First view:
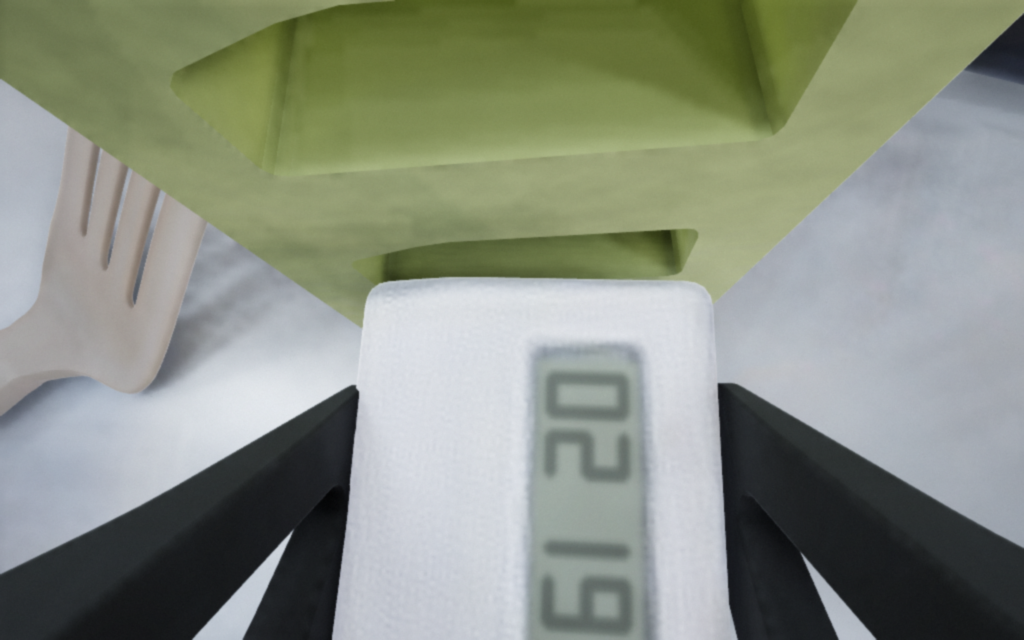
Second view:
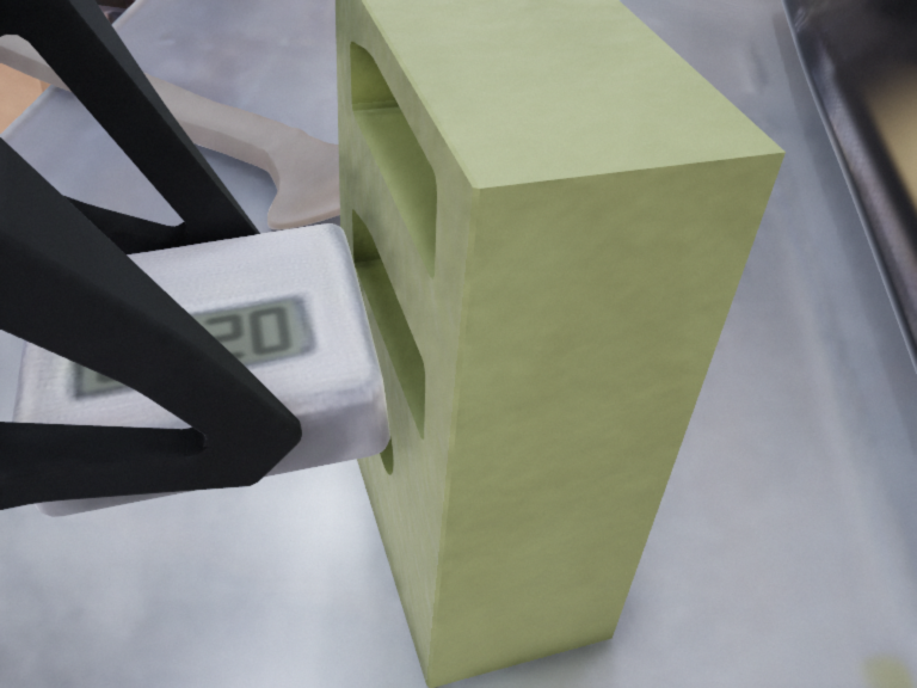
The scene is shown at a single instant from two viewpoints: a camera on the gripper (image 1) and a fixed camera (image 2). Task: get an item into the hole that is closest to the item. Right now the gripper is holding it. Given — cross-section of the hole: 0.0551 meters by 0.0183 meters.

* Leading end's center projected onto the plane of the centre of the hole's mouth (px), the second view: [387, 315]
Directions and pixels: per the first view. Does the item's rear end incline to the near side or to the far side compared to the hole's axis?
Far side
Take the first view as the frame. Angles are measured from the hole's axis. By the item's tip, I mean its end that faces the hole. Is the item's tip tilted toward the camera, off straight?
Yes.
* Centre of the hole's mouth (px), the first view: [522, 263]
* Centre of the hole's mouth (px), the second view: [384, 307]
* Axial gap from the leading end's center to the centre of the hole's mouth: 4.3 mm
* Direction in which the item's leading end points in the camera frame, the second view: [0.97, -0.18, 0.15]
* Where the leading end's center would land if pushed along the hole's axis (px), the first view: [534, 264]
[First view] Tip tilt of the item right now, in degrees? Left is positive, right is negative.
-4.1°
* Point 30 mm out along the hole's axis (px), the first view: [530, 454]
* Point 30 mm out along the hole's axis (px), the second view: [224, 331]
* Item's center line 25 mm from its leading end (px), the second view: [230, 342]
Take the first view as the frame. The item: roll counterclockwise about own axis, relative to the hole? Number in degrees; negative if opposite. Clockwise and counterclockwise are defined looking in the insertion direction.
-0.2
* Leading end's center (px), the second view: [365, 318]
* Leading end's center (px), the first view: [535, 288]
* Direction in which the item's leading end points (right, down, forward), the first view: [0.04, -0.98, 0.20]
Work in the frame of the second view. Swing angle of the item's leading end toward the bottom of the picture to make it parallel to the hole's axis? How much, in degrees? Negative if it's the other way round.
1.4
